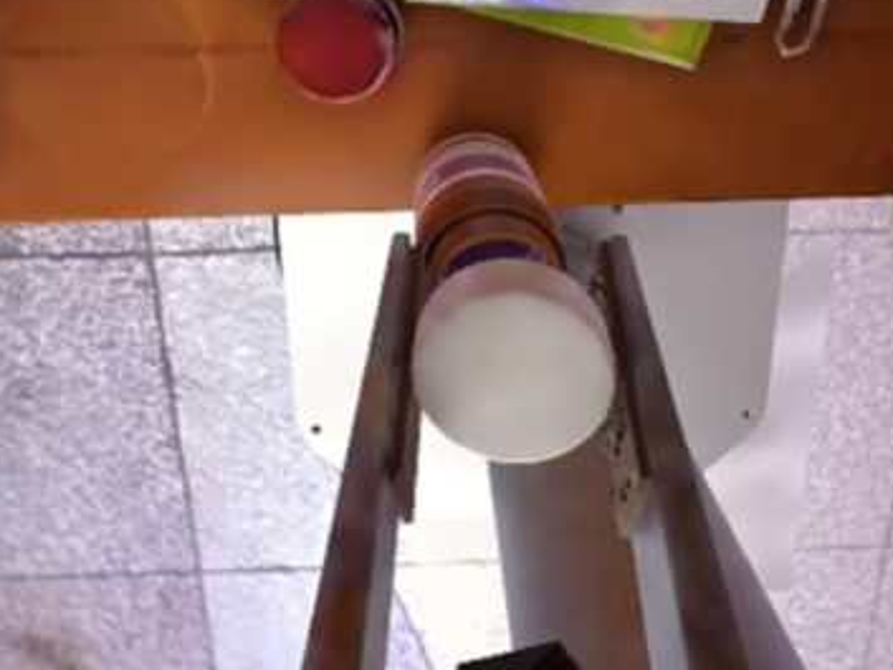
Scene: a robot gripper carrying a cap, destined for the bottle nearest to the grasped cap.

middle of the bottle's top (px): [498, 297]
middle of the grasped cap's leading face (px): [510, 344]
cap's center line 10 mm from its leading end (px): [512, 377]
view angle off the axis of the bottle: 32°
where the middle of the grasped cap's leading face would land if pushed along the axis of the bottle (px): [499, 296]
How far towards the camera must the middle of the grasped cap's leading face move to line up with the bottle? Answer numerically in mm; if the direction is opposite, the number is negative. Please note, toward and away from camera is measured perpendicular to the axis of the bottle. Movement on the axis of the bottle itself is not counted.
-0.2
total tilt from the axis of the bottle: 6°
